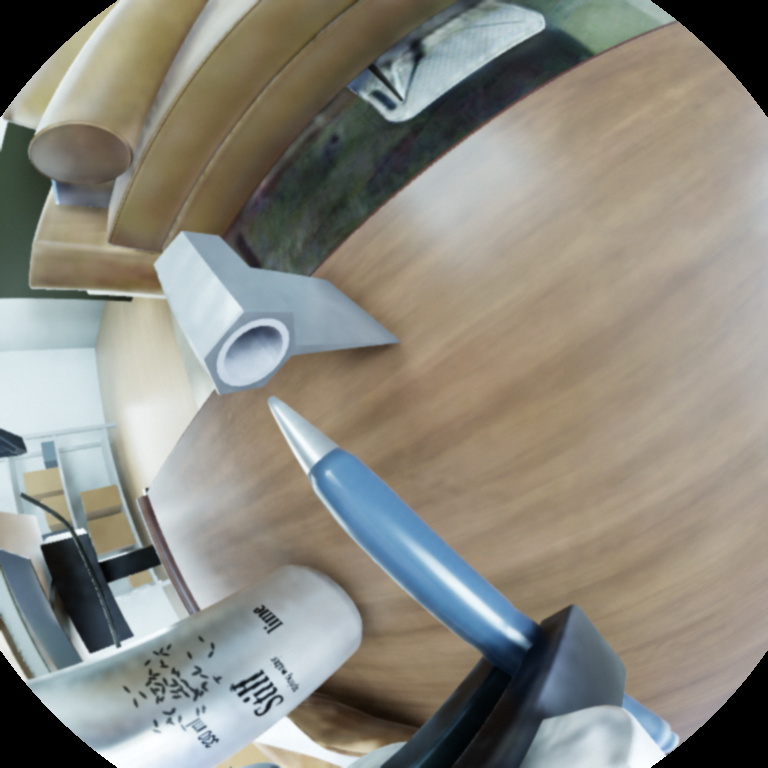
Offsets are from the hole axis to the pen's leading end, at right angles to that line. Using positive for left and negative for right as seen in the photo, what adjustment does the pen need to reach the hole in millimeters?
-3 mm
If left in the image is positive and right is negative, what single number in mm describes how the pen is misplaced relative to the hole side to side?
+3 mm
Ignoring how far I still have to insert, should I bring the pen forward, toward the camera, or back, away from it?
I should bring it forward.
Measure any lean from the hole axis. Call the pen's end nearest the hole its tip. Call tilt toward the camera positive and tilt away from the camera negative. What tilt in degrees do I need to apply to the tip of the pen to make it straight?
-6°
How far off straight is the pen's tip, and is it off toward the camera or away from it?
6°, toward the camera
